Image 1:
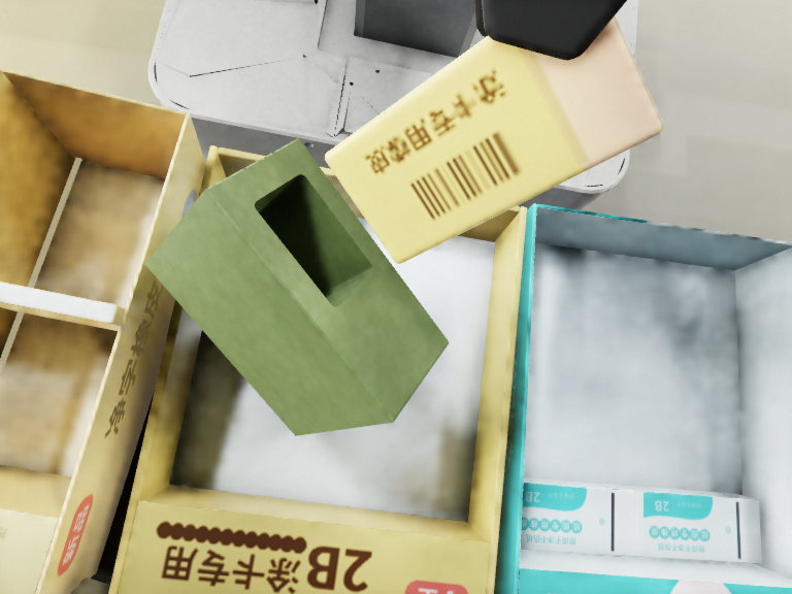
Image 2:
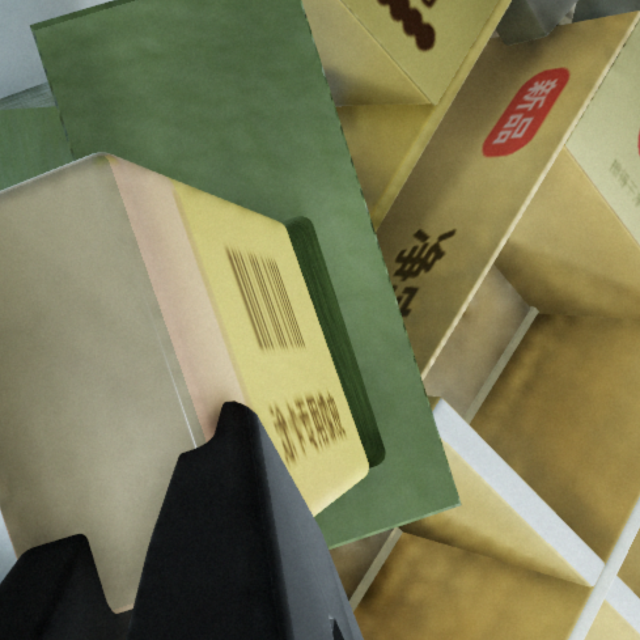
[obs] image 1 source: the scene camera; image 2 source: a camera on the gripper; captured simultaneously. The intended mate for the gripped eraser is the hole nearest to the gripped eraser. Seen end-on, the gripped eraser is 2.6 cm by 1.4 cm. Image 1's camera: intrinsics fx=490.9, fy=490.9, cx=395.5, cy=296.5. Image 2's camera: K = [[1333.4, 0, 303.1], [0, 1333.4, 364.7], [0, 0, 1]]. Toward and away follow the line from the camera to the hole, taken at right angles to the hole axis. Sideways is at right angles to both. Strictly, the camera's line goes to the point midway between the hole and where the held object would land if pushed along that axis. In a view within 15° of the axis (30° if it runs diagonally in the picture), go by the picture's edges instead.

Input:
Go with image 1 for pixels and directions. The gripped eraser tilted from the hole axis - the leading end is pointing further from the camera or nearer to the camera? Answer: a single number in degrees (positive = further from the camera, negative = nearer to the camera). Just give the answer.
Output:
-15
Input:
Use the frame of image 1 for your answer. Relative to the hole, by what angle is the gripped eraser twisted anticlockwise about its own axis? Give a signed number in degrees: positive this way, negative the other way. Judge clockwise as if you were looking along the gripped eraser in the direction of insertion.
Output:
2
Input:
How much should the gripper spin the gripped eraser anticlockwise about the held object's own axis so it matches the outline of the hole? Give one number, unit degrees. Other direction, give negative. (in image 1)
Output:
-2
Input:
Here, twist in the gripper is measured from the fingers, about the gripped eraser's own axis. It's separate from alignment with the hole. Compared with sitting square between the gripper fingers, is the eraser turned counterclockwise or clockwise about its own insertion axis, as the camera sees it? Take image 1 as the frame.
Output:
Counterclockwise
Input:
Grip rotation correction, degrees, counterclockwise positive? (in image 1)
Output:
-2°
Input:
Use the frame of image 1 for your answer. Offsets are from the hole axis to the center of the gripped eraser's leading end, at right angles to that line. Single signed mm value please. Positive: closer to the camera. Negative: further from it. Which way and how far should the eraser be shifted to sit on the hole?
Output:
2.7
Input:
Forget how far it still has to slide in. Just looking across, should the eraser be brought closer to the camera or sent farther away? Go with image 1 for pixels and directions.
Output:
closer
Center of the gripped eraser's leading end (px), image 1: [371, 202]
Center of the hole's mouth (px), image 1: [318, 239]
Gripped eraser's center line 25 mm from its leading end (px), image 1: [475, 139]
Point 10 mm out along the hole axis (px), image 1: [342, 223]
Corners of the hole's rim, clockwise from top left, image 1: [251, 204], [302, 172], [375, 270], [335, 309]
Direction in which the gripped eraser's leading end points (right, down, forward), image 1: [-0.78, 0.36, 0.52]
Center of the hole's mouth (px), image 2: [276, 361]
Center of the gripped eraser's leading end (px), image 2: [261, 369]
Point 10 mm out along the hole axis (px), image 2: [282, 361]
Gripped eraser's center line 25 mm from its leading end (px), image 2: [193, 378]
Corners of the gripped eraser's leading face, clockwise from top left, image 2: [152, 268], [284, 217], [374, 473], [239, 519]
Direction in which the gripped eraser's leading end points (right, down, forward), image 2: [0.18, -0.03, 0.98]
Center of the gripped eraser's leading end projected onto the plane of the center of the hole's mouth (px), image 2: [252, 367]
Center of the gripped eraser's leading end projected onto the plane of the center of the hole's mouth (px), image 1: [325, 234]
